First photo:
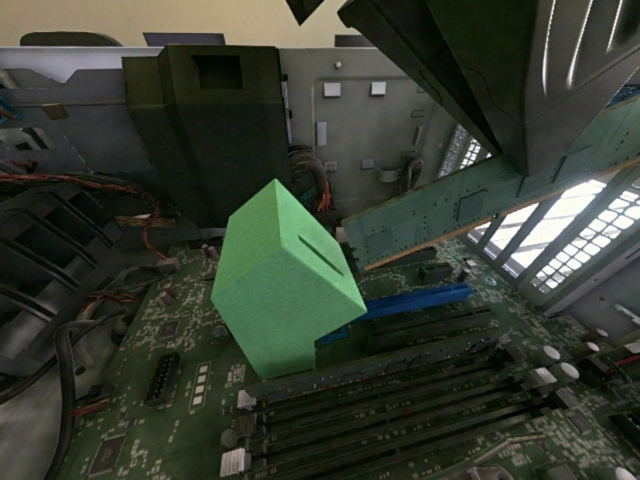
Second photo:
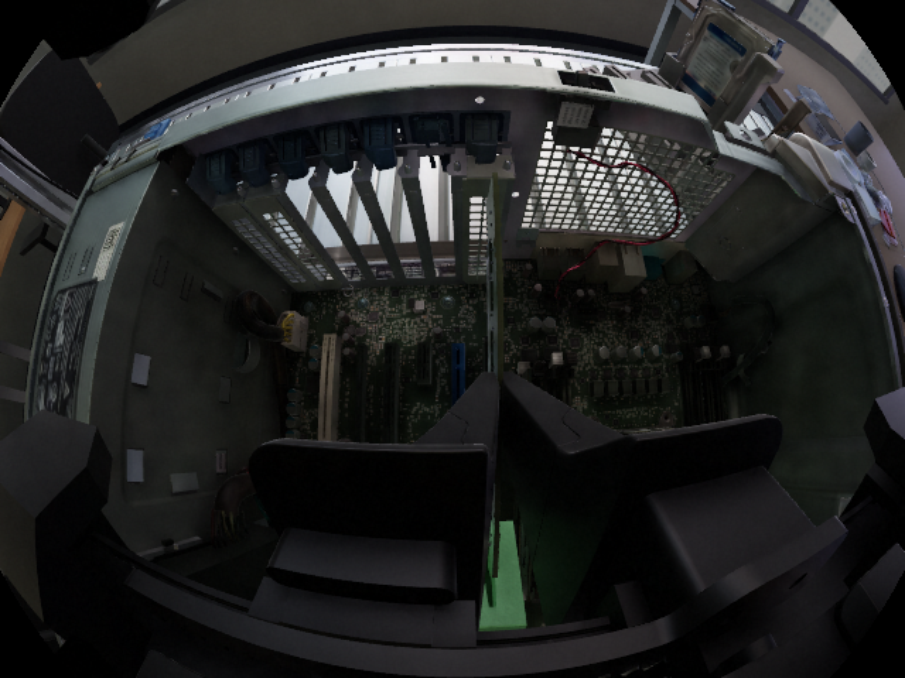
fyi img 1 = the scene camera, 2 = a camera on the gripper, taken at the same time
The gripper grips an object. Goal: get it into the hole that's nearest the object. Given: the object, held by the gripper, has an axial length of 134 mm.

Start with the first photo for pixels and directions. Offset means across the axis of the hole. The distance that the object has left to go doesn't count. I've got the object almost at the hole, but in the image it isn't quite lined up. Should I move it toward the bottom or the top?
top
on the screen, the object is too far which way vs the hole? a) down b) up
a
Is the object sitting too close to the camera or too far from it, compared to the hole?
Too far
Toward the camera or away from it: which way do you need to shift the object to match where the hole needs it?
Toward
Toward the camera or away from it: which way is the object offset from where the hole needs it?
Away
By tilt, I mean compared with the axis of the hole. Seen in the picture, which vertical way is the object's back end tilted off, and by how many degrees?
Down, 11°
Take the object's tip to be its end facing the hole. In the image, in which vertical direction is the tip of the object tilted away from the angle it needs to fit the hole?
Up
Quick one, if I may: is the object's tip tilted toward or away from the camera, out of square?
Toward
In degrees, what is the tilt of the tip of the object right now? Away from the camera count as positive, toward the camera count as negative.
-12°
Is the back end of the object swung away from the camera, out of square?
Yes
